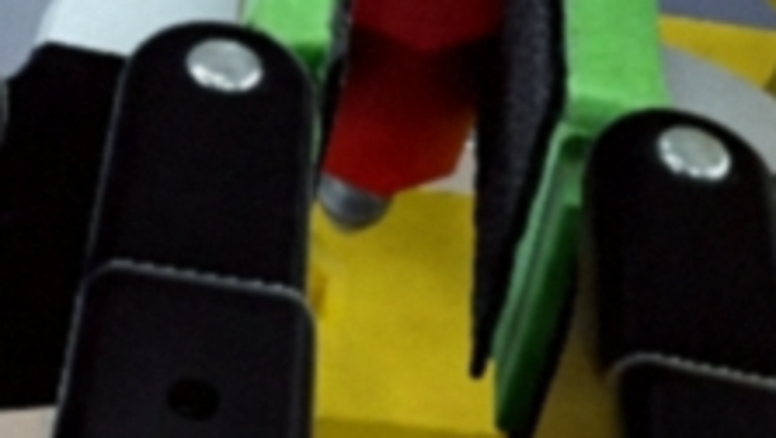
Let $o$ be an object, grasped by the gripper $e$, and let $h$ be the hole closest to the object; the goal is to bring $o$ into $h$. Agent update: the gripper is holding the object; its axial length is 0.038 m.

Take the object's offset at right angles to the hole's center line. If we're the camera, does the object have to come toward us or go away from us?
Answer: toward us

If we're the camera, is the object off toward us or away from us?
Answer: away from us

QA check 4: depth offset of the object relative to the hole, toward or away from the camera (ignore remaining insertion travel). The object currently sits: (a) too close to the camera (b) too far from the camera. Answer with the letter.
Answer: b

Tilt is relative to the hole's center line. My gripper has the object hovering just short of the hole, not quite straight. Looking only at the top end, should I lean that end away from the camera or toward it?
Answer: Toward the camera.

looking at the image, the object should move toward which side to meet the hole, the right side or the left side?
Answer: the left side
